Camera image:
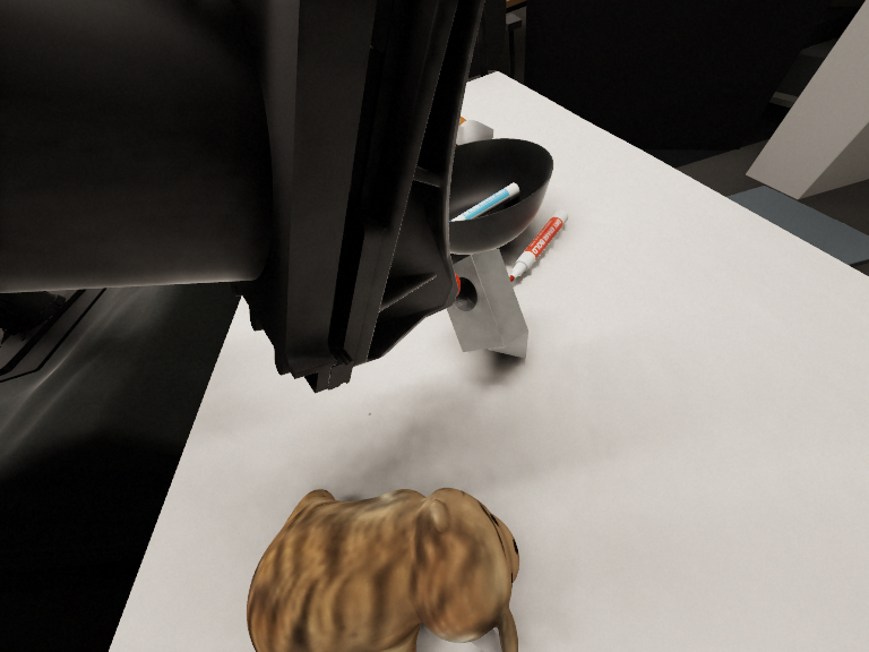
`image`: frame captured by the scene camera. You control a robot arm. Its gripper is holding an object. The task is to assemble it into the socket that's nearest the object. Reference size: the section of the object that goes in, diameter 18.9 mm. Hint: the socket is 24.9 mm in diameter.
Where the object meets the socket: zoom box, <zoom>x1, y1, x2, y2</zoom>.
<zoom>430, 220, 550, 340</zoom>
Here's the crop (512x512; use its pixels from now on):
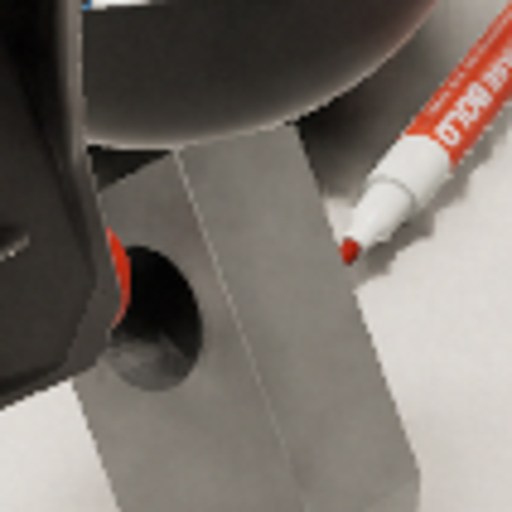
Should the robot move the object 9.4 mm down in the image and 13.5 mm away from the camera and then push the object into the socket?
Yes. It's already straight, so go ahead.
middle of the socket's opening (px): [142, 320]
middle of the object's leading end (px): [88, 273]
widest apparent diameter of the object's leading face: 119 px
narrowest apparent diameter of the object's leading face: 82 px
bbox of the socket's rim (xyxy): [87, 245, 202, 392]
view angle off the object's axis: 46 degrees
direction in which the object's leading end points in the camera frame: [0.73, -0.31, 0.61]
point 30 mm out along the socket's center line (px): [10, 366]
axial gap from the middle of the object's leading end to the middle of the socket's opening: 21.9 mm
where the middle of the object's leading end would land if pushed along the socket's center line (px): [185, 244]
